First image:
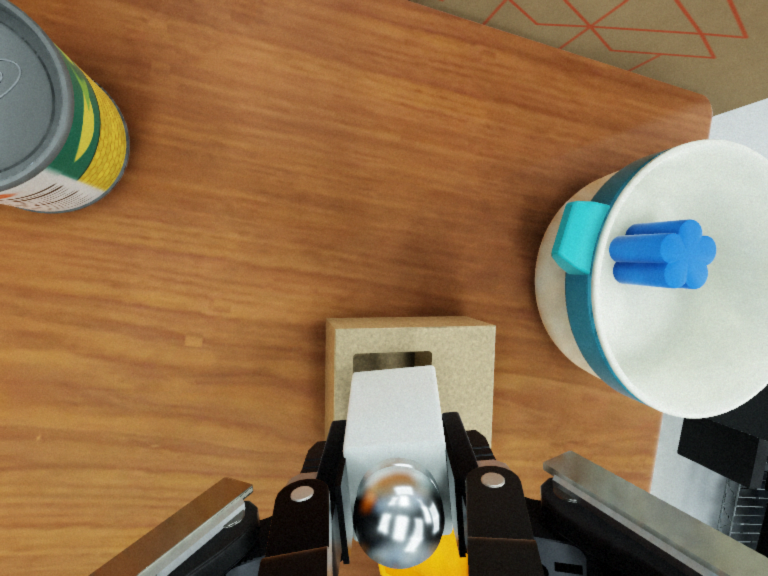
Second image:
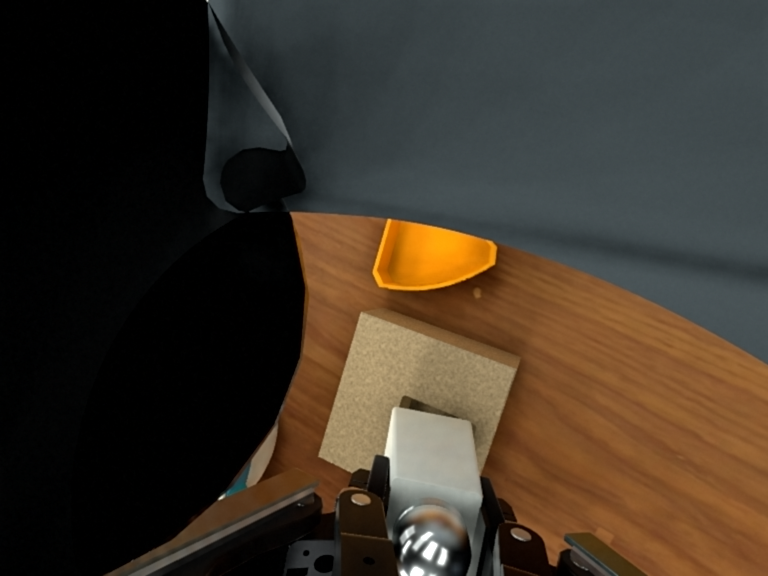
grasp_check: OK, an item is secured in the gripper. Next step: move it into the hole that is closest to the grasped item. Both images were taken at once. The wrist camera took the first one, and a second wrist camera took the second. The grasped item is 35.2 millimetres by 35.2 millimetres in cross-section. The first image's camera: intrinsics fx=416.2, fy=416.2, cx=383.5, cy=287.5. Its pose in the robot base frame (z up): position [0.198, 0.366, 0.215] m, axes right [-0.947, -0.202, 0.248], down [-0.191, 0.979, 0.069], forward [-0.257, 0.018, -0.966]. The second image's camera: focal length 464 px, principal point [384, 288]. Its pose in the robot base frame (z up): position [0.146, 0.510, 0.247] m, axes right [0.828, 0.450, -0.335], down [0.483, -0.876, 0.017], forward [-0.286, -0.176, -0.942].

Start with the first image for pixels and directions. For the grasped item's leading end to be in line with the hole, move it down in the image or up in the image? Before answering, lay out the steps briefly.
Leading end at [397, 407], hole at [392, 392]
Gap along the axis ≈ 12.4 mm
Pushed straight in, it lands at [389, 398]
Its miss has a component of 5.5 px down in the image
Scale that way ≈ 2.14 px/mm
Offset = 5.5 / 2.14 = 2.6 mm
=> up
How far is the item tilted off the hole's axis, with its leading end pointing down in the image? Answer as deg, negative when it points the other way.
-2
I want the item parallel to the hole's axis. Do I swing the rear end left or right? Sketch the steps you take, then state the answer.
Leading end at [397, 407]
50 mm back along its center line: [398, 471]
If it were straight, that would be at [441, 463]
The difference has a component of 41.9 px left
At about 3.07 px/mm, that's 41.9 / 3.07 = 13.6 mm
Its rear end leans asin(13.6 / 50) = 16° that way, so its leading end points right
=> right
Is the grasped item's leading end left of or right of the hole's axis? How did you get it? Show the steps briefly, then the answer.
Leading end at [397, 407], hole at [392, 392]
Gap along the axis ≈ 12.4 mm
Pushed straight in, it lands at [389, 398]
Its miss has a component of 3.2 px left
Scale that way ≈ 2.11 px/mm
Offset = 3.2 / 2.11 = 1.5 mm
=> left
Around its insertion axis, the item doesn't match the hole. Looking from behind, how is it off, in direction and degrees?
Counter-clockwise by 7°
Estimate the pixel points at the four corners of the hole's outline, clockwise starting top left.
[353, 353], [432, 350], [430, 428], [351, 435]
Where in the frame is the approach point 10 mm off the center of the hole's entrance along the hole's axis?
[398, 399]
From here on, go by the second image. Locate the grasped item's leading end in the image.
[425, 450]
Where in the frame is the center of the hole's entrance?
[427, 445]
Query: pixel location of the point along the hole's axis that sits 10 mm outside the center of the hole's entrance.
[421, 452]
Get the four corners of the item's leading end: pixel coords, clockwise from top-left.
[393, 405], [471, 420], [457, 496], [379, 480]
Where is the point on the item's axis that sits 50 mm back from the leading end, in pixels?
[428, 511]
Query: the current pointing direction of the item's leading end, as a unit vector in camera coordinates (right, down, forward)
[0.07, -0.06, 1.00]
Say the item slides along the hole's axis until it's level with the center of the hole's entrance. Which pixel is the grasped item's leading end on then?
[431, 441]
